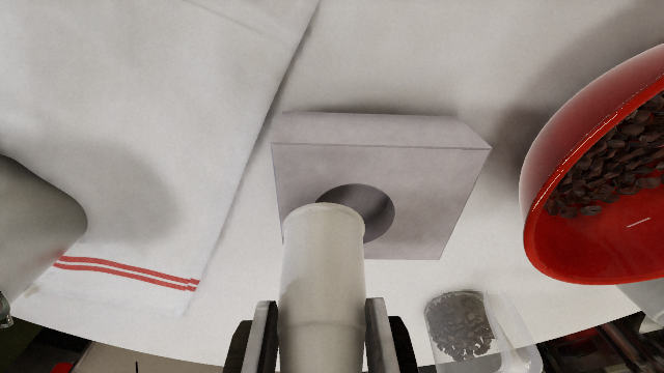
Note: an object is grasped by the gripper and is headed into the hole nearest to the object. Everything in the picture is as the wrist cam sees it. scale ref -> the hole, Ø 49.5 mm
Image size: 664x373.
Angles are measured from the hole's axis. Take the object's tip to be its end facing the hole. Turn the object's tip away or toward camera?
away

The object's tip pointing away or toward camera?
toward

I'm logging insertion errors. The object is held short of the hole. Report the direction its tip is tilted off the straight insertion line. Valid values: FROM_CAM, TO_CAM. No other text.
TO_CAM

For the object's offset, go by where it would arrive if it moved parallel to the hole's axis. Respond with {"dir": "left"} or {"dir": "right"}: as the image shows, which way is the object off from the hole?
{"dir": "left"}
